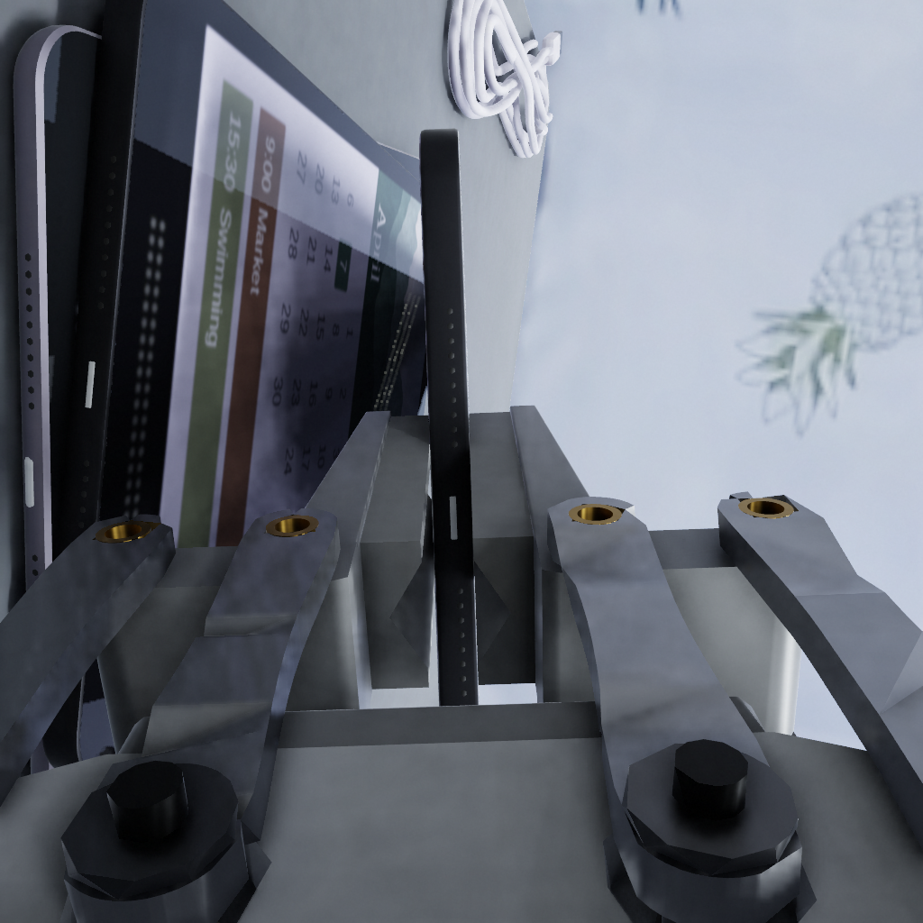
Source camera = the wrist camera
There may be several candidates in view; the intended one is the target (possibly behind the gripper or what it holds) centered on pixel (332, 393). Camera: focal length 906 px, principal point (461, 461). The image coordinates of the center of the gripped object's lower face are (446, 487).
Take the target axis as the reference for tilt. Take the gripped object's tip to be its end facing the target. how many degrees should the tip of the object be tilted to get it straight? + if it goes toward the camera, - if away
-11°

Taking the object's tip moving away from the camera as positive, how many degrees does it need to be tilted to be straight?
11°

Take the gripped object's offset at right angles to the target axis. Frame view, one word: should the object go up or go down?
up

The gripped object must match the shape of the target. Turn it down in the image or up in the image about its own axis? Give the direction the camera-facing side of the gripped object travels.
Down

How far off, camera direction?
19.3 mm too far from the camera.

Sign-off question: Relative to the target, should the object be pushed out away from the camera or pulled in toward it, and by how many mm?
In toward the camera, 19.3 mm

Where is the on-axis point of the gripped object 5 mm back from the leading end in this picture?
(465, 487)

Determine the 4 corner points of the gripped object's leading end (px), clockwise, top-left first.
(416, 108), (447, 297), (459, 650), (446, 920)

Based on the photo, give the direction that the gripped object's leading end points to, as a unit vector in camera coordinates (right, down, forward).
[-1.00, 0.04, 0.01]

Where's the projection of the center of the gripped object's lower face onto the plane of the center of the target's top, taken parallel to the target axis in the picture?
(345, 472)

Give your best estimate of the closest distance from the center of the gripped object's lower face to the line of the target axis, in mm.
28.0 mm
